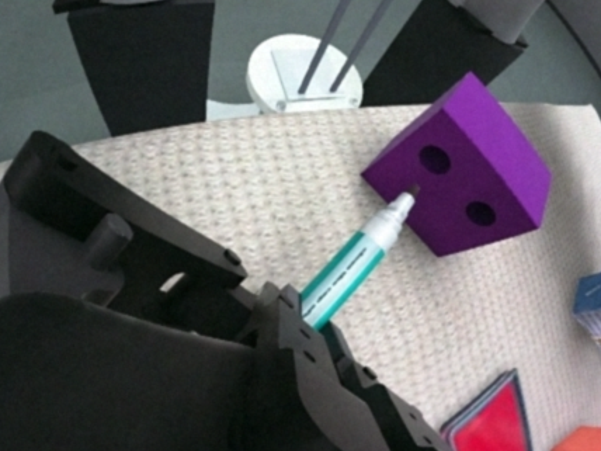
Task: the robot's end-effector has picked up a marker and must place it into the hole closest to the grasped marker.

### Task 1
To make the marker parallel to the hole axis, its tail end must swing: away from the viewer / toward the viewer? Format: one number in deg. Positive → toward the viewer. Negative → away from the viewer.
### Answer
11

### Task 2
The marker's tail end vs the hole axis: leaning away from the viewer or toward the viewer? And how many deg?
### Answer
Away, 11°

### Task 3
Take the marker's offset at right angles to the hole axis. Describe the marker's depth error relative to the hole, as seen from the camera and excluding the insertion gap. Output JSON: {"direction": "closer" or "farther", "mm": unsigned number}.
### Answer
{"direction": "closer", "mm": 5.0}

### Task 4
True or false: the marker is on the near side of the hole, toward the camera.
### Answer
True
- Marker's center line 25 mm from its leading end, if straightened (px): [391, 222]
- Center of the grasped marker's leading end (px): [417, 186]
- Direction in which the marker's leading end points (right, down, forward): [0.68, -0.67, 0.30]
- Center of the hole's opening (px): [434, 160]

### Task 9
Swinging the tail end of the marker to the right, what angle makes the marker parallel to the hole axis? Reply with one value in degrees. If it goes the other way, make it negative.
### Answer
3

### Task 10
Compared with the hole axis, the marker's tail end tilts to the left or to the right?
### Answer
Left
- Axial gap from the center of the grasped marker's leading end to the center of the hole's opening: 26.2 mm
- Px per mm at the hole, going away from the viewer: 1.3
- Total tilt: 12°
